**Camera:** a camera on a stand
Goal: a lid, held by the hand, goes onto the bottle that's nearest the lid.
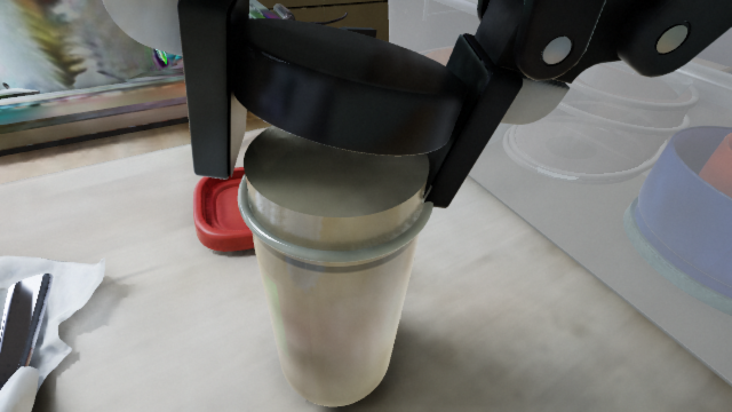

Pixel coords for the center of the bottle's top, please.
(338, 154)
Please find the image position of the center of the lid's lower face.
(346, 103)
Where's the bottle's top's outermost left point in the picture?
(244, 151)
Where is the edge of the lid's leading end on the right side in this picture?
(446, 125)
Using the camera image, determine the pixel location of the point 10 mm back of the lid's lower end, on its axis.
(356, 58)
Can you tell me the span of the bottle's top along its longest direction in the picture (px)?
185 px
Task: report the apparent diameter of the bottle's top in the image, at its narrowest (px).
105 px
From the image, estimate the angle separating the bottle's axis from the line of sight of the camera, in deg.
57°
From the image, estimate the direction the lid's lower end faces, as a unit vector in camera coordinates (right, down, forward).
[-0.24, 0.80, 0.55]
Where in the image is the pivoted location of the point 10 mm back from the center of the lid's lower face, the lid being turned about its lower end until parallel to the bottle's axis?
(347, 58)
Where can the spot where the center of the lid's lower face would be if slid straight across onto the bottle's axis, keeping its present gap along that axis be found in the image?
(339, 109)
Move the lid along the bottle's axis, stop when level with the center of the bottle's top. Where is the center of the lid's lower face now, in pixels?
(345, 147)
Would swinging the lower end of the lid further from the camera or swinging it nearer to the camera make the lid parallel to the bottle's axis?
further
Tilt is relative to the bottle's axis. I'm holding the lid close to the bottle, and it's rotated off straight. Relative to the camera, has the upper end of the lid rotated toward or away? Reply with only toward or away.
away
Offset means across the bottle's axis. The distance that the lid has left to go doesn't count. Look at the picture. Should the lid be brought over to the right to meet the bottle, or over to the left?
left
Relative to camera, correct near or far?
Near
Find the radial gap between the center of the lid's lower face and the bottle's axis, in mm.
3.8 mm
